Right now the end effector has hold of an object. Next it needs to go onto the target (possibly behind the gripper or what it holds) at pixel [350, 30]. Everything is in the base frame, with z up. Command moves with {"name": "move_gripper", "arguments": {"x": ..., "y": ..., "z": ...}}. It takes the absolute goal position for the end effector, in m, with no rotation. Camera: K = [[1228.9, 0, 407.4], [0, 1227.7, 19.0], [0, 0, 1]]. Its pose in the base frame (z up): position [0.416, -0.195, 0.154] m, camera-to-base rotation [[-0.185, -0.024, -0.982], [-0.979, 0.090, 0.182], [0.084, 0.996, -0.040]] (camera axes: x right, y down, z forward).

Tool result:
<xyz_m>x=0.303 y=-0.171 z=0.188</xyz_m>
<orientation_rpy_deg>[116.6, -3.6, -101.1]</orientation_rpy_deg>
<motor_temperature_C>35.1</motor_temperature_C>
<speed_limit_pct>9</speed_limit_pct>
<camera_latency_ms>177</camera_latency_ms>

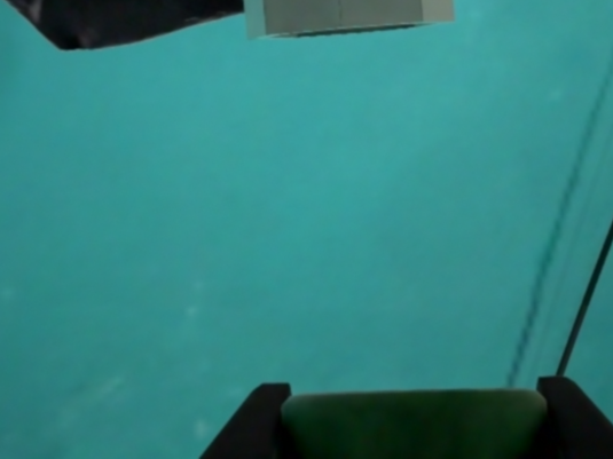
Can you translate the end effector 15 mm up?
{"name": "move_gripper", "arguments": {"x": 0.303, "y": -0.171, "z": 0.203}}
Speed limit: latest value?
9%
